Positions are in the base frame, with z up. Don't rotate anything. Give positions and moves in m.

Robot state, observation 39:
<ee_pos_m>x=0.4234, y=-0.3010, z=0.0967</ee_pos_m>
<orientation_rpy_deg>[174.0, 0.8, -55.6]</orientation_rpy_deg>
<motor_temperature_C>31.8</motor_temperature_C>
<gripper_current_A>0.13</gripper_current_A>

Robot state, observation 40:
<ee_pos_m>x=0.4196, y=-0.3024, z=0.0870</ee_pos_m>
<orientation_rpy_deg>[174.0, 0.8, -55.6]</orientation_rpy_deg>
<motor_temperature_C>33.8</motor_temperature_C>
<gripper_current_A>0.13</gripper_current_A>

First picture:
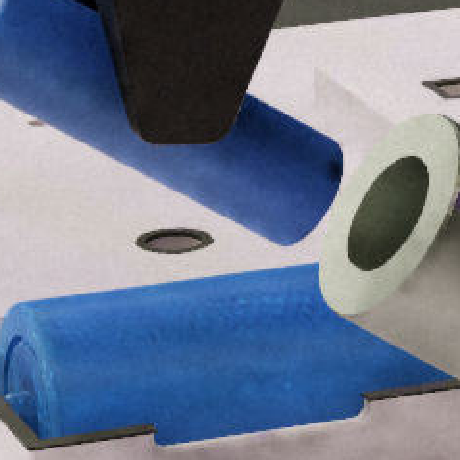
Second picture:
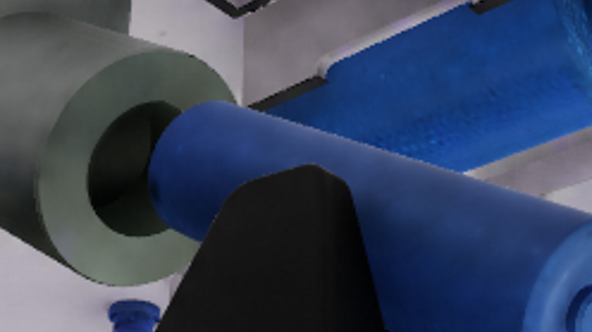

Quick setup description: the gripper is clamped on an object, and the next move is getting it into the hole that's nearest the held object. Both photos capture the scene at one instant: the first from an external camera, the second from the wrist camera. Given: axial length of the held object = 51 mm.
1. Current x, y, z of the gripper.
x=0.4196, y=-0.3024, z=0.0870
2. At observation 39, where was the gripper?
x=0.4234, y=-0.3010, z=0.0967
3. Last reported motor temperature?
33.8 C
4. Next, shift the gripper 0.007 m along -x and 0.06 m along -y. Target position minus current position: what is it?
x=-0.0070, y=-0.0600, z=0.0000
